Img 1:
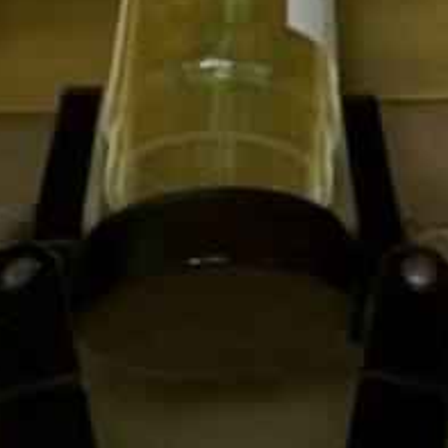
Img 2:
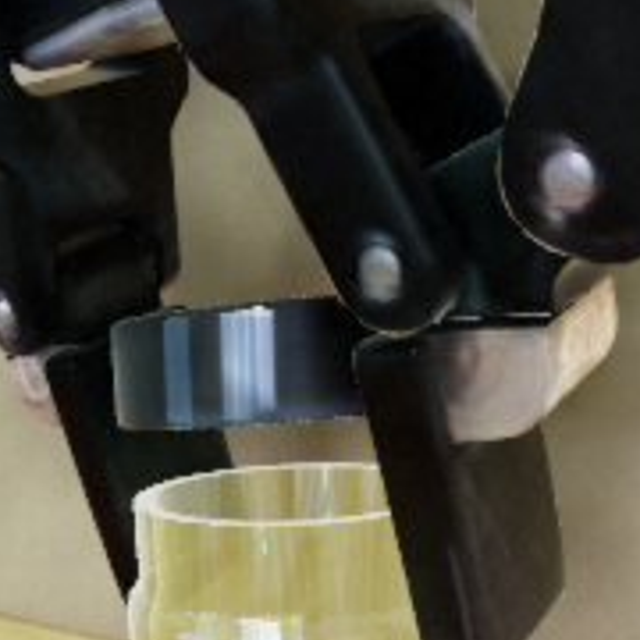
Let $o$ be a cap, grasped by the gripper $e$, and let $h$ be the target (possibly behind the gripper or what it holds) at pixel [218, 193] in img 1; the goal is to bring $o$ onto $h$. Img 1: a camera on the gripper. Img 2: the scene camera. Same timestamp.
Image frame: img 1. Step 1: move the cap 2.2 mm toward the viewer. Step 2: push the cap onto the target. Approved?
Not yet. Swing the cap's tail end 4° to the left, pivoting on its leading end. Then make that move, and guide it straight on.
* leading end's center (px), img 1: (216, 251)
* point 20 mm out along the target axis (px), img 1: (212, 311)
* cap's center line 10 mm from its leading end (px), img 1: (217, 313)
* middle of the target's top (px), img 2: (295, 490)
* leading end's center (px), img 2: (303, 411)
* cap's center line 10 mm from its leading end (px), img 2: (296, 327)
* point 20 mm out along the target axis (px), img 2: (288, 320)
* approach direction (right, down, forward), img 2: [0.04, 0.99, 0.14]
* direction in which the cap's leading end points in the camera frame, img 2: [0.07, 0.99, 0.08]
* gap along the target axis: 9.2 mm
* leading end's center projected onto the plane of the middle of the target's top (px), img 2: (306, 486)
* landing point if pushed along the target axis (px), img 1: (219, 200)
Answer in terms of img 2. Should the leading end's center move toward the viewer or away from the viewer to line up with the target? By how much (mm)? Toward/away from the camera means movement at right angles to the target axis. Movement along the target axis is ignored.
1.8 mm toward
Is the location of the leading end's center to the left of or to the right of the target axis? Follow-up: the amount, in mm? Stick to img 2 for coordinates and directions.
1.3 mm right
